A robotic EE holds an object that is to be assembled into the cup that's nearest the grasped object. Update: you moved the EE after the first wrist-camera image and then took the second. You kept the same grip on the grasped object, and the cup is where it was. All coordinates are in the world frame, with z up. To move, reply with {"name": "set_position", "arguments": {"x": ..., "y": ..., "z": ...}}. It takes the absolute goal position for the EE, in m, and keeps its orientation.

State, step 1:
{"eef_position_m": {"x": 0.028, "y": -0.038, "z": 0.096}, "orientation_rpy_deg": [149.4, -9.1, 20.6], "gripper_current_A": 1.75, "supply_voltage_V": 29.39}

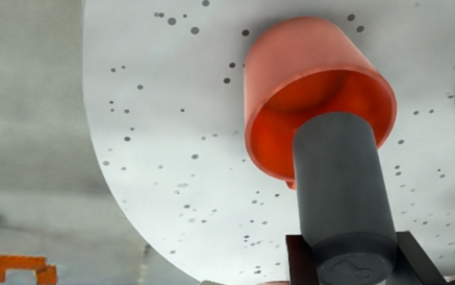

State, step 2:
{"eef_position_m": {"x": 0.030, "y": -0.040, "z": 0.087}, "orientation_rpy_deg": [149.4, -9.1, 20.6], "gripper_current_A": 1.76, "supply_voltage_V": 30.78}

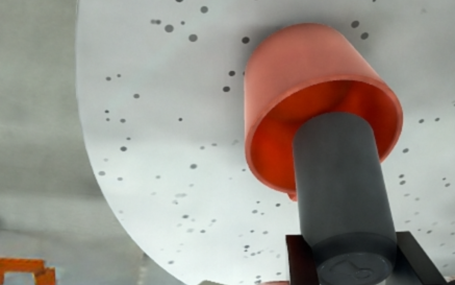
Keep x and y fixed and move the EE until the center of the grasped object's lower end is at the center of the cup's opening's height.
{"name": "set_position", "arguments": {"x": 0.030, "y": -0.040, "z": 0.084}}
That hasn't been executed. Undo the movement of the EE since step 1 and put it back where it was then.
{"name": "set_position", "arguments": {"x": 0.028, "y": -0.038, "z": 0.096}}
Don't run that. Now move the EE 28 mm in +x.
{"name": "set_position", "arguments": {"x": 0.058, "y": -0.040, "z": 0.087}}
